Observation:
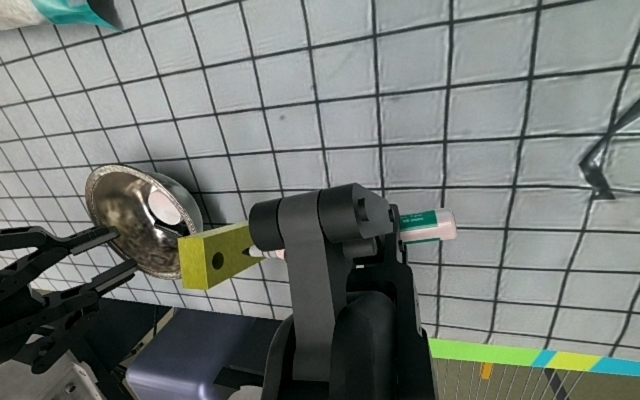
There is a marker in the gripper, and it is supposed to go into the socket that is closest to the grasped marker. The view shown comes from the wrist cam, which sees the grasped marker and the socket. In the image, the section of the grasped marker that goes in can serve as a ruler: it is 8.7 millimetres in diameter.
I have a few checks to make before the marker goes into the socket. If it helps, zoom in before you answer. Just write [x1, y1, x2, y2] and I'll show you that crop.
[160, 200, 260, 300]
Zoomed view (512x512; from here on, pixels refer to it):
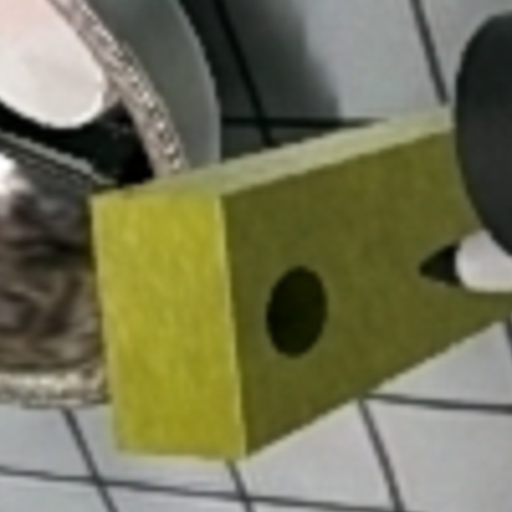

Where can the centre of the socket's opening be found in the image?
x=297, y=311

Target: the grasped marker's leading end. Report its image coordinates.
x=421, y=269

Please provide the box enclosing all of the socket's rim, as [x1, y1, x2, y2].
[266, 267, 326, 357]

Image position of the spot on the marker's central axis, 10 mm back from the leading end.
x=485, y=260

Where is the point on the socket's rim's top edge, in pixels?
x=301, y=266

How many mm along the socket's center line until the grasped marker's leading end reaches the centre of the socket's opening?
24.4 mm

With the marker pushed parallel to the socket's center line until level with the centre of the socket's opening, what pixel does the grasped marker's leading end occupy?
x=271, y=267

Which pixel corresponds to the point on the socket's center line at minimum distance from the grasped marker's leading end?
x=445, y=315

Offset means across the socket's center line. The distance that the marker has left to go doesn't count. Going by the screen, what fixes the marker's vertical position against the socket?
Bring it lower

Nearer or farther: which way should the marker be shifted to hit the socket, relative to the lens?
Farther

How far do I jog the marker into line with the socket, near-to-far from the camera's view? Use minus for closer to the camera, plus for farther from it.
+6.2 mm
